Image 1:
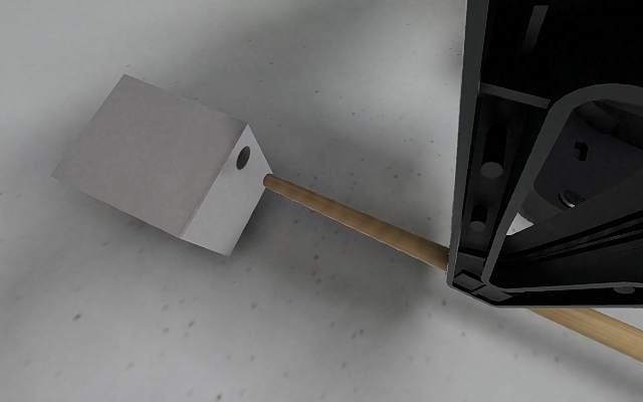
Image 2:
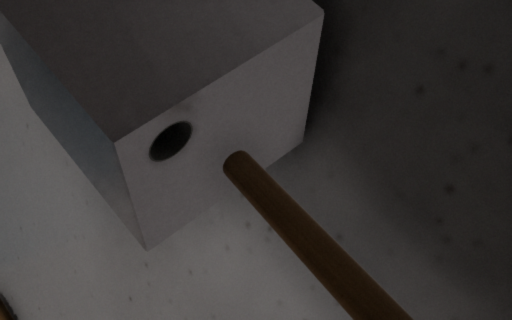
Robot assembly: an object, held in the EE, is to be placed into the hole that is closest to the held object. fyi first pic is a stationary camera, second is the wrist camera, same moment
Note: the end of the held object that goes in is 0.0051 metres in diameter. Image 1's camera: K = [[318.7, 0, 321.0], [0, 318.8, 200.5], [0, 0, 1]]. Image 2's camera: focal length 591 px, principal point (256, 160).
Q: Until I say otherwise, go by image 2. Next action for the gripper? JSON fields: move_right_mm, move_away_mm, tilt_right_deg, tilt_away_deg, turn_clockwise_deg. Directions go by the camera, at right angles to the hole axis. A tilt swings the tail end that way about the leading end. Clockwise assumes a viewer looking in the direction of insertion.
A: {"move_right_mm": -4.4, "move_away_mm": -3.4, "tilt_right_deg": 1, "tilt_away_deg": -1, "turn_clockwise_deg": 0}
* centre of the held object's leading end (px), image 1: (265, 178)
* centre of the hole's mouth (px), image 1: (243, 158)
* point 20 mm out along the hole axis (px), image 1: (309, 185)
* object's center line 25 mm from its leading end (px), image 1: (344, 214)
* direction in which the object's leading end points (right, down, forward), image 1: [-0.90, -0.40, 0.16]
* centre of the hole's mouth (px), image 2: (171, 141)
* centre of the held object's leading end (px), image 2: (231, 158)
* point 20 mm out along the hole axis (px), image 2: (268, 248)
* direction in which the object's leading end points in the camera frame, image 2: [-0.64, -0.67, 0.38]
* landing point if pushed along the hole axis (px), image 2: (202, 128)
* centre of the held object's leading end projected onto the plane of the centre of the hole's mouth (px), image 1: (245, 170)
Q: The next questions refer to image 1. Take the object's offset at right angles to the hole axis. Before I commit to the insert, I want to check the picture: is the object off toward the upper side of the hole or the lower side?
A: It's off toward the lower side in the picture.
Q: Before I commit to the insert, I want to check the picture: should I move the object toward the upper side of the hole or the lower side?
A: Move it toward the upper side in the picture.
